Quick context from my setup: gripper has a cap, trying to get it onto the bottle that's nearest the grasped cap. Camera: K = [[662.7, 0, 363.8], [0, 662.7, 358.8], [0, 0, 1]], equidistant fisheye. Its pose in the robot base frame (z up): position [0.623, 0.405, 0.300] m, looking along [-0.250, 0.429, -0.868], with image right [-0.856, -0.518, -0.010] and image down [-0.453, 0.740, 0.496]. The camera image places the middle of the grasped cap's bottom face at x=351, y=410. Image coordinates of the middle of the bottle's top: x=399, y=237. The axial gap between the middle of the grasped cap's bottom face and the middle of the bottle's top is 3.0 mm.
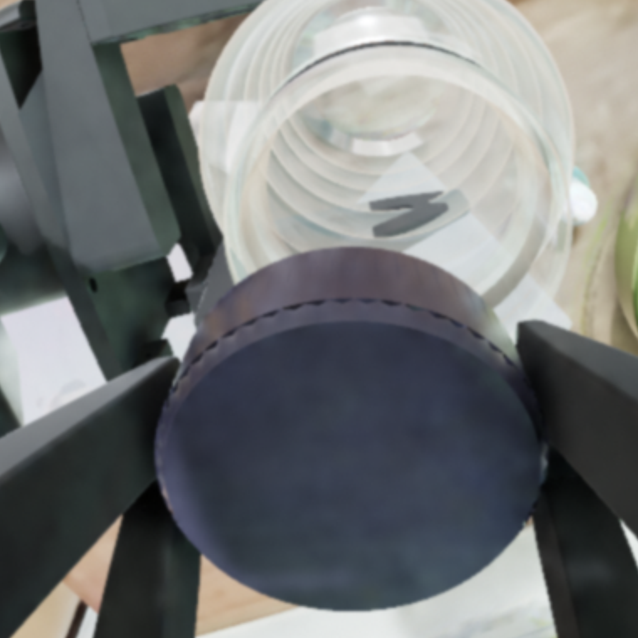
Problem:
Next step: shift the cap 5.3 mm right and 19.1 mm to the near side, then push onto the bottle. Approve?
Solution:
Yes. It's already straight, so go ahead.
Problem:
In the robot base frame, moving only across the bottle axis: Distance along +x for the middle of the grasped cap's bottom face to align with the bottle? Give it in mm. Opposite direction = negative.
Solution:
5.6
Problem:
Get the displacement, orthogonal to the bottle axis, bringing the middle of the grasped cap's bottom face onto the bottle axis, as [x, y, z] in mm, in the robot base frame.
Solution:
[5.6, -19.0, 0.0]
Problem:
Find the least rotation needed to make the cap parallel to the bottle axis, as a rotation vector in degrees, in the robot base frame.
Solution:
[-1, 1, 0]
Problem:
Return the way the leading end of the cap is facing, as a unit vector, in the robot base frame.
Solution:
[0.02, 0.02, -1.00]
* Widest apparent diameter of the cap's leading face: 342 px
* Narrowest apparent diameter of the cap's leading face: 288 px
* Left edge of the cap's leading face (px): x=182, y=413
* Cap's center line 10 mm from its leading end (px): x=351, y=466
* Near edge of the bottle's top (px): x=399, y=56
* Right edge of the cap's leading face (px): x=521, y=405
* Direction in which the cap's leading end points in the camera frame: [-0.02, -0.49, 0.87]
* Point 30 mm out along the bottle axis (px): x=417, y=399
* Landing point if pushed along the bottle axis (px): x=352, y=395
